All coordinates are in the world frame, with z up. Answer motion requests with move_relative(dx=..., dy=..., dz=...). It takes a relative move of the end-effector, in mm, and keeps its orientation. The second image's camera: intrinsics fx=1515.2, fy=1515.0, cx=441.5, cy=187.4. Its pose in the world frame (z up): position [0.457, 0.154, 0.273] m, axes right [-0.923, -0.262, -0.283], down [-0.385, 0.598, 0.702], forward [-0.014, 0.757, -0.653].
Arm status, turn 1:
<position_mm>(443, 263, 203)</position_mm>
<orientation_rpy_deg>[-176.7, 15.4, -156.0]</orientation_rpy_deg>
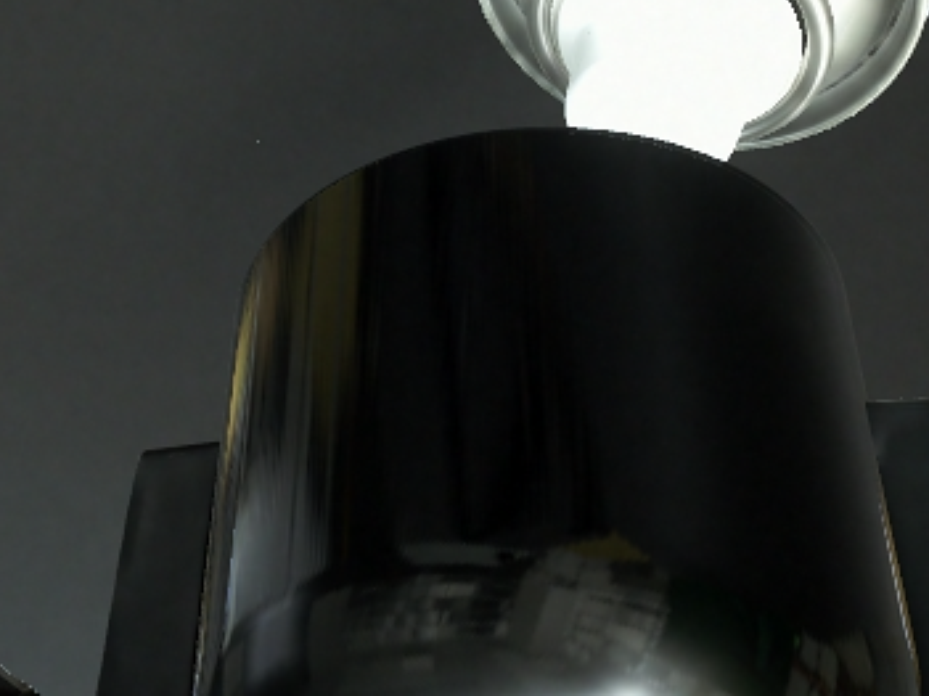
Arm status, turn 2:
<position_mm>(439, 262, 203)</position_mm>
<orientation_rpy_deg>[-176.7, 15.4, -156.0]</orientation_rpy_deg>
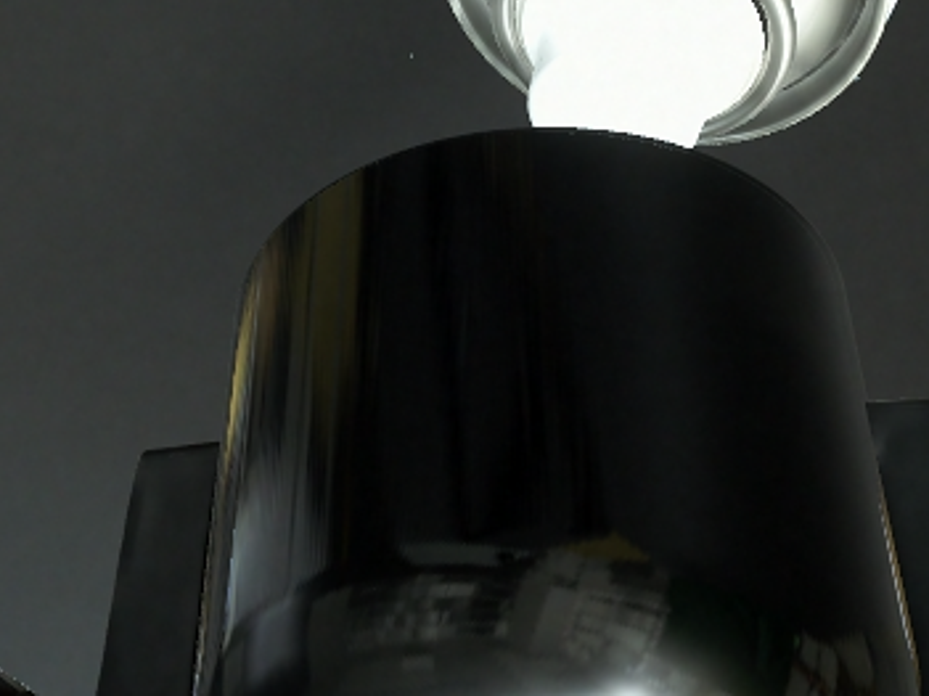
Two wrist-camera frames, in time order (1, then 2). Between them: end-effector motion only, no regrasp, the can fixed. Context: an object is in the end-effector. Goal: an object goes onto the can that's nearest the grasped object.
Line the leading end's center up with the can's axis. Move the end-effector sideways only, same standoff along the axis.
move_relative(dx=0, dy=0, dz=0)
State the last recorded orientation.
[-176.7, 15.4, -156.0]
